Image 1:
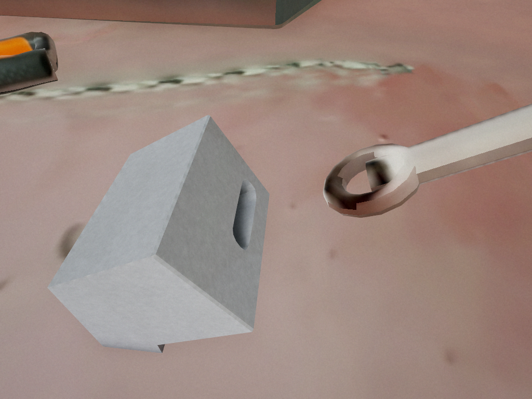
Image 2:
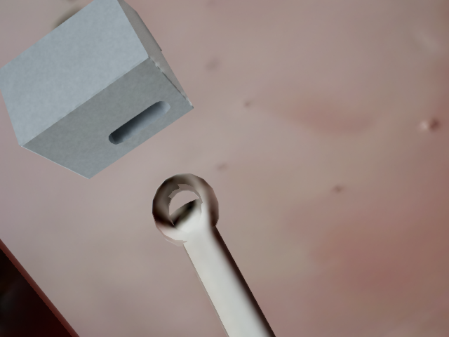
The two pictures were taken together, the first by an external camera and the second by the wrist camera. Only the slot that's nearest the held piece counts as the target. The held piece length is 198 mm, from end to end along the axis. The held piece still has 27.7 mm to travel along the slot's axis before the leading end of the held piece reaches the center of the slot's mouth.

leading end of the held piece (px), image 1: [323, 194]
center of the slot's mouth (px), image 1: [245, 211]
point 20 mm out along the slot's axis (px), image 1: [297, 194]
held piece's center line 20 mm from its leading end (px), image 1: [387, 173]
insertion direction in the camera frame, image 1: [-0.86, 0.29, 0.41]
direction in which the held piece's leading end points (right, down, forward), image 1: [-0.87, 0.29, 0.40]
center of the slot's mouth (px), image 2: [139, 122]
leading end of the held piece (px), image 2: [167, 178]
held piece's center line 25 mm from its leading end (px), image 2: [195, 231]
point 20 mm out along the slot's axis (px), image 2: [157, 160]
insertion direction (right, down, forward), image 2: [-0.45, -0.78, 0.43]
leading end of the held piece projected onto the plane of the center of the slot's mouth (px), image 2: [141, 126]
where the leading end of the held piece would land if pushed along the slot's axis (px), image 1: [249, 217]
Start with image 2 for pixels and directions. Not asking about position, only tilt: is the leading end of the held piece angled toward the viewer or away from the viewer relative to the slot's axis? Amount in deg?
0 degrees
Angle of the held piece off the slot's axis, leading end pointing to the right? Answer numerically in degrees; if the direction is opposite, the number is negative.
0
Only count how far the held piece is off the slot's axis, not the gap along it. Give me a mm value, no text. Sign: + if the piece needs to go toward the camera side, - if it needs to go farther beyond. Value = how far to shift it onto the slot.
2.8
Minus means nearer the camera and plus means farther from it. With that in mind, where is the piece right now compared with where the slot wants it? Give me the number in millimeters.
+2.8 mm
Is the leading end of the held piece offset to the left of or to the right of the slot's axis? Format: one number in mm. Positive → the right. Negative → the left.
0.4
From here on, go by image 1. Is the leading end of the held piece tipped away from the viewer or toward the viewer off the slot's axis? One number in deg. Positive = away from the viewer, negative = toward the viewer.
-1
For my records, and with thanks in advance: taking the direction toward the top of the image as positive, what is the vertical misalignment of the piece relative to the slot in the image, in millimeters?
-2.3 mm
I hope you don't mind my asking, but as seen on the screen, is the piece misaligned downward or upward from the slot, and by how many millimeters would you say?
Downward, 2.3 mm
